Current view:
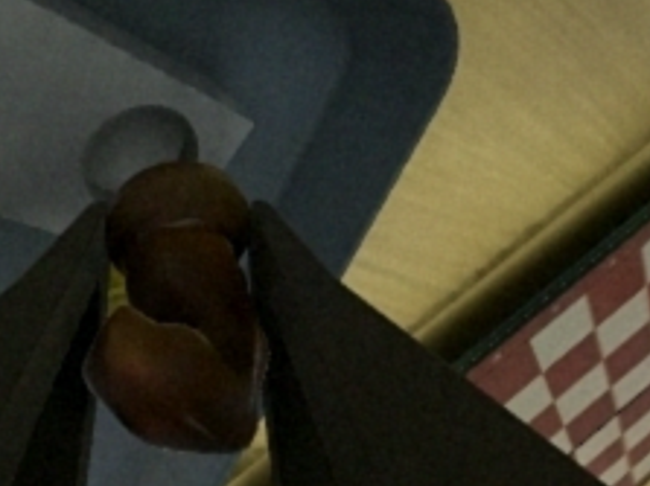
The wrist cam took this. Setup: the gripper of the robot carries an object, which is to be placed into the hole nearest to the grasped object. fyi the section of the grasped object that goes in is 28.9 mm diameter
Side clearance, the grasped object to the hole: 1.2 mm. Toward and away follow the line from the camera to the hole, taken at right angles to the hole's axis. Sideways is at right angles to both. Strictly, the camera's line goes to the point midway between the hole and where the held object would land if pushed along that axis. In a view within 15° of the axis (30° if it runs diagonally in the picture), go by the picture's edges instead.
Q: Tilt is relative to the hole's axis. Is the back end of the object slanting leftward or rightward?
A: It slants leftward.
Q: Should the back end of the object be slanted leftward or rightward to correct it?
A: It should be slanted rightward.
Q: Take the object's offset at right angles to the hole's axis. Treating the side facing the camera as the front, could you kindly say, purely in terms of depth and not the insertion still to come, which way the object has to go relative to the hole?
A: Toward the back
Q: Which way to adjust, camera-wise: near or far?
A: Far.
